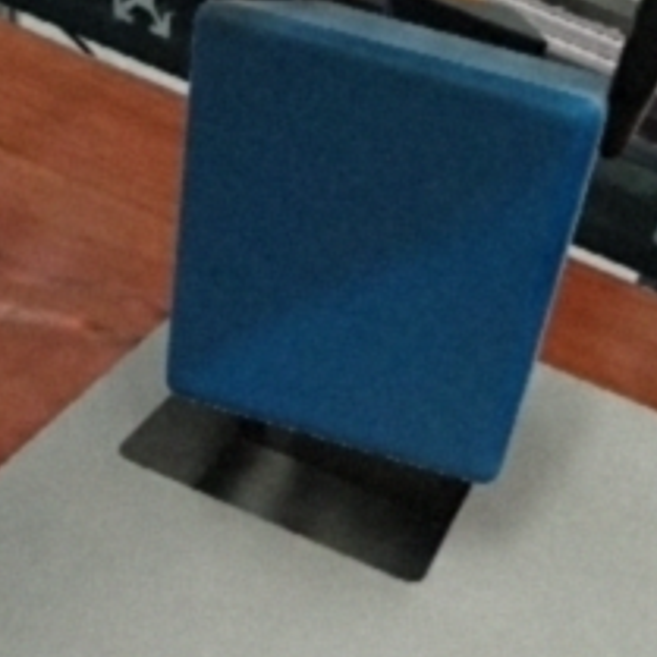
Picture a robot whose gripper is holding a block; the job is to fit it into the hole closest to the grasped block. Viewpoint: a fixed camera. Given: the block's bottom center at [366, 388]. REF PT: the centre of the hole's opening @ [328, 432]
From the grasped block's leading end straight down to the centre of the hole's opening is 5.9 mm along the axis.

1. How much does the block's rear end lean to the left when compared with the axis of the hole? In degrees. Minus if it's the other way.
+3
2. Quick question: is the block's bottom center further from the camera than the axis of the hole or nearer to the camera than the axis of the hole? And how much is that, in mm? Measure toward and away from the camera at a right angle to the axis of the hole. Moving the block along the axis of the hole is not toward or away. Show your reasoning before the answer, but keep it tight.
Bottom at [366, 388], hole at [328, 432]
Gap along the axis ≈ 5.9 mm
Pushed straight in, it lands at [354, 435]
Its miss has a component of 4.2 px further from the camera
Scale that way ≈ 5.84 px/mm
Offset = 4.2 / 5.84 = 0.7 mm
Answer: 0.7 mm further
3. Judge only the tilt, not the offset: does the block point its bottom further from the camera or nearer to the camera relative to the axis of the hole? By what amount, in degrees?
13 degrees nearer
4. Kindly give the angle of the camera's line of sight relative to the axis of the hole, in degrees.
53
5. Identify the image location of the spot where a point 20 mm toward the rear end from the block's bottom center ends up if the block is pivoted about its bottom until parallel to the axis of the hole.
[414, 199]
